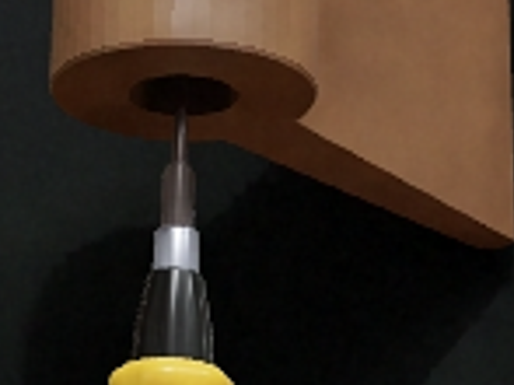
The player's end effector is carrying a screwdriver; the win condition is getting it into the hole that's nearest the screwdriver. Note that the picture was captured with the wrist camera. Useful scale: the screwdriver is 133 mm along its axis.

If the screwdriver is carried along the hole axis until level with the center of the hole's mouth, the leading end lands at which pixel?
(181, 102)
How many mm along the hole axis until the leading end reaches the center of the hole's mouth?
0 mm
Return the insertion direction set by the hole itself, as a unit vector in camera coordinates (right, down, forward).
[0.05, -0.94, 0.32]
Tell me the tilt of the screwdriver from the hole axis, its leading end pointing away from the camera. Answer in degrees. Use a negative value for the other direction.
-1
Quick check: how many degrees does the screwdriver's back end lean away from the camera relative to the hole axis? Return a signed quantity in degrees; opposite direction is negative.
1
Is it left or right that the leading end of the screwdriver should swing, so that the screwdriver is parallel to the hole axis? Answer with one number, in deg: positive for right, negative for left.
0
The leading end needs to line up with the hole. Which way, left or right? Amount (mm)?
0 mm
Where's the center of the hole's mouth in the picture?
(183, 96)
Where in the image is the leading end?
(181, 103)
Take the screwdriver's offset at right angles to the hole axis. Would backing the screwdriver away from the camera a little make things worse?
Yes
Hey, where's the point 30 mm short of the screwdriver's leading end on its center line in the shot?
(173, 339)
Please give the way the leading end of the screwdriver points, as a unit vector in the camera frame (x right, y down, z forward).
[0.06, -0.95, 0.31]
